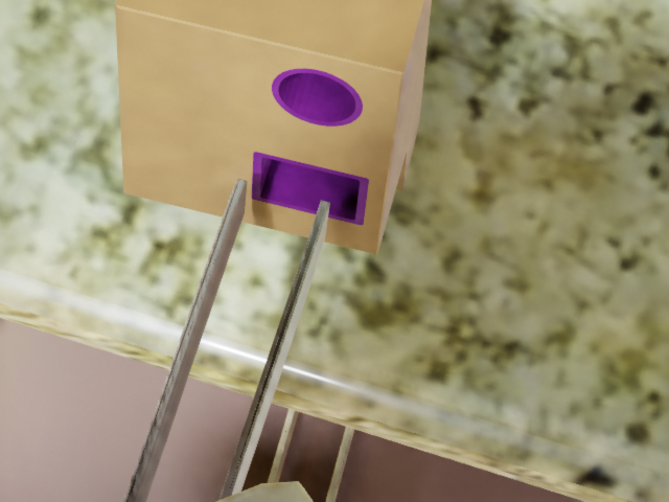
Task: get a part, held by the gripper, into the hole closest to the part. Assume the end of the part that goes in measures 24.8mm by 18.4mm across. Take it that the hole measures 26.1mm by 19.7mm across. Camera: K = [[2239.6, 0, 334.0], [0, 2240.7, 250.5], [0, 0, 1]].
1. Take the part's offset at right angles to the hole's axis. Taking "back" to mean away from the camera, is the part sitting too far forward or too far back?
too far forward

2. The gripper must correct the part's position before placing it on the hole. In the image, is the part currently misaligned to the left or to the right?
To the left

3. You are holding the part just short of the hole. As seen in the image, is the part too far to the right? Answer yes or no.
No

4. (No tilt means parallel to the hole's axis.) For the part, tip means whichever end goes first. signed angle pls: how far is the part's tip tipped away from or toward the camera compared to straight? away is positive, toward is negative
+4°
